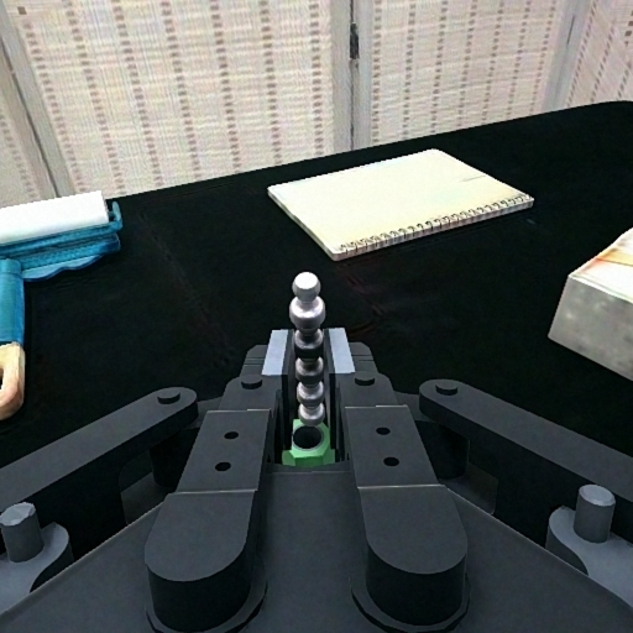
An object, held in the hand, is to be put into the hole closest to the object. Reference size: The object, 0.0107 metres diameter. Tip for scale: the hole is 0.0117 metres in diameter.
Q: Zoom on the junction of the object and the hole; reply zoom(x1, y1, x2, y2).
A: zoom(270, 310, 430, 470)
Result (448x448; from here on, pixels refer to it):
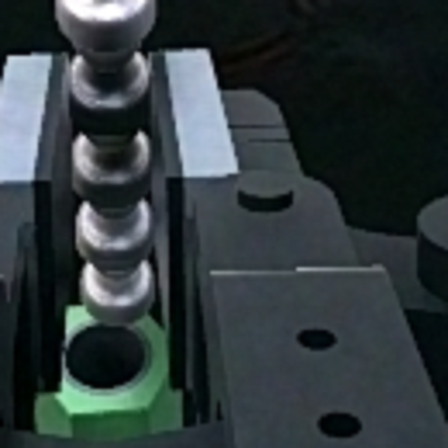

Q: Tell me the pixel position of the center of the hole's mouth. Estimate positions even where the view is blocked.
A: (104, 355)

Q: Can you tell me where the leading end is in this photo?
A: (118, 293)

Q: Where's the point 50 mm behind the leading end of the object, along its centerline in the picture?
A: (109, 87)

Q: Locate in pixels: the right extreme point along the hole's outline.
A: (145, 352)

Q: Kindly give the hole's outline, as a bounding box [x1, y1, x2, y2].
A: [64, 323, 145, 389]

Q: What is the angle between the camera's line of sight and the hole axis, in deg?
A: 38°

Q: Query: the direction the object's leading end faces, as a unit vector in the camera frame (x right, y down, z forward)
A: [0.01, 0.63, 0.78]

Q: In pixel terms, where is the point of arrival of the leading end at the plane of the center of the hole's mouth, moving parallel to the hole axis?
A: (119, 324)

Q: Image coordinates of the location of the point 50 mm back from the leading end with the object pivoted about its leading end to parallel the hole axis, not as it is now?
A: (102, 19)

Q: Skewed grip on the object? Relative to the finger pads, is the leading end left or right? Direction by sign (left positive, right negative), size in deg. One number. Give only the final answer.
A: 0

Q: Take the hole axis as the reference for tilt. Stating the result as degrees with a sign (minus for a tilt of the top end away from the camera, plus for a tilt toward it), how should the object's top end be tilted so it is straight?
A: -13°

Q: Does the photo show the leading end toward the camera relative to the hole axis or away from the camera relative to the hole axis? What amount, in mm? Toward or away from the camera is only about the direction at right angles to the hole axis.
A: Away, 5 mm
